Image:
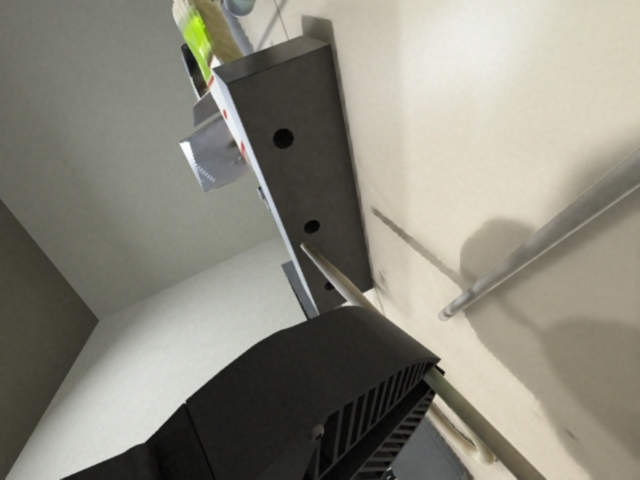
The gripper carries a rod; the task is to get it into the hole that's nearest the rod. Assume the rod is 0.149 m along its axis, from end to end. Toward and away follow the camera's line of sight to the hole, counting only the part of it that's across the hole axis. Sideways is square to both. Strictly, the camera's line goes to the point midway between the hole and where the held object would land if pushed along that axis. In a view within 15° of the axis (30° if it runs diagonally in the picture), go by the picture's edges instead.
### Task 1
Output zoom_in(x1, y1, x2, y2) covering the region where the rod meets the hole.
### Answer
zoom_in(240, 190, 350, 300)
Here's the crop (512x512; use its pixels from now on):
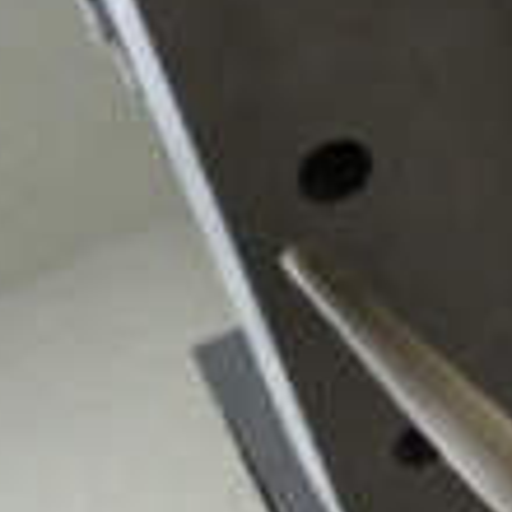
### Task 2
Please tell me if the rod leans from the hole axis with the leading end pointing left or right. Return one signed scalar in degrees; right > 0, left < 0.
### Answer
-7
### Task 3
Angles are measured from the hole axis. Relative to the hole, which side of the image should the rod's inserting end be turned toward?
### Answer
Right
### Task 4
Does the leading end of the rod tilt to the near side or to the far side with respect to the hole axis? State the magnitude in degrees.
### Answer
5 deg to the far side
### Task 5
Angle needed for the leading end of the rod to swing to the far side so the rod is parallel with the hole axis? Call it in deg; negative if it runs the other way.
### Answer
-5
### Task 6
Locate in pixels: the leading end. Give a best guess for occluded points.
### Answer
(299, 256)
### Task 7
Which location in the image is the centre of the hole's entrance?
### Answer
(335, 172)
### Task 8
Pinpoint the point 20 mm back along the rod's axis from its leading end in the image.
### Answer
(387, 347)
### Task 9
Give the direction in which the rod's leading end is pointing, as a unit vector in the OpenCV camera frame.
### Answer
[-0.47, -0.44, 0.77]
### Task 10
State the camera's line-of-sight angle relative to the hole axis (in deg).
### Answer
42
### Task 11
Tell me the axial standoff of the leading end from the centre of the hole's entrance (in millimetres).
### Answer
10.3
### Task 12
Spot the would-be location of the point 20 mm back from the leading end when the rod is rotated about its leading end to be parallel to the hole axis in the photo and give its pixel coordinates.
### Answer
(374, 373)
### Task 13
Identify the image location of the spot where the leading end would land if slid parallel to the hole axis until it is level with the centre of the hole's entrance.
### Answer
(265, 203)
